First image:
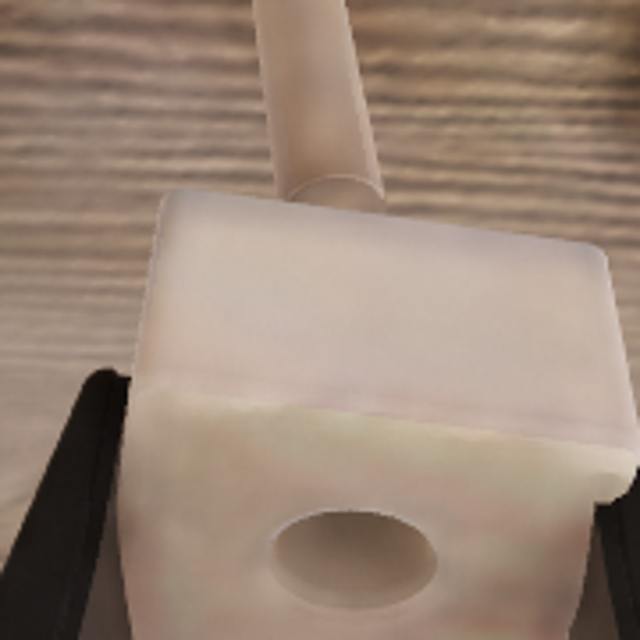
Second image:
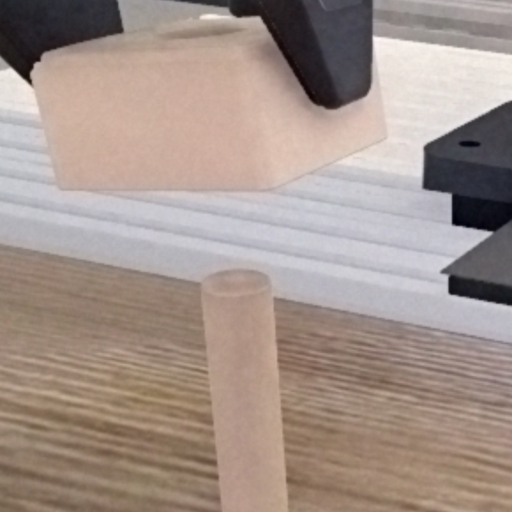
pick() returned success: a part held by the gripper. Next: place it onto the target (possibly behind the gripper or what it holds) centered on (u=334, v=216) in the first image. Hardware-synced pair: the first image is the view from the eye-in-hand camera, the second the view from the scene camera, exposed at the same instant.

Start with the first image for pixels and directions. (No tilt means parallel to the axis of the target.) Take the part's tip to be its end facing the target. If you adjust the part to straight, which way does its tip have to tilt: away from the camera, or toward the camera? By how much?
Toward the camera, 4 degrees

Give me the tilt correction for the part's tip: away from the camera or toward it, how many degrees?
Toward the camera, 4°

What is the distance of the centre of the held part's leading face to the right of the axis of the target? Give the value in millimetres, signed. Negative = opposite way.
0

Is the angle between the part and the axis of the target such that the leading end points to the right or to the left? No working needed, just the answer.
right

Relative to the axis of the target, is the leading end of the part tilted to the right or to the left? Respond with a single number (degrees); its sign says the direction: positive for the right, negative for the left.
8

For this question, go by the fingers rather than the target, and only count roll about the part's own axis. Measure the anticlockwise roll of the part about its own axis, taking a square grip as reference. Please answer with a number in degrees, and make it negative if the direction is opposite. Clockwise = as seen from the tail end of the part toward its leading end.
-10

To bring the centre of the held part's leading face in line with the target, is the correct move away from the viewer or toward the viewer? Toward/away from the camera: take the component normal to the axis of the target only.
away
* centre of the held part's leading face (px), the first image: [355, 355]
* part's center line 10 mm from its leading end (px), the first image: [354, 481]
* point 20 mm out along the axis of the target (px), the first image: [371, 438]
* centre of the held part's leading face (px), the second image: [231, 162]
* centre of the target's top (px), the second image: [236, 280]
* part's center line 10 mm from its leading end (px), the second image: [215, 80]
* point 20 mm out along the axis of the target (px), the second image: [223, 124]
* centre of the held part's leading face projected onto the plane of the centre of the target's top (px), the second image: [240, 274]
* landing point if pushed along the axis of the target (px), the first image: [329, 199]
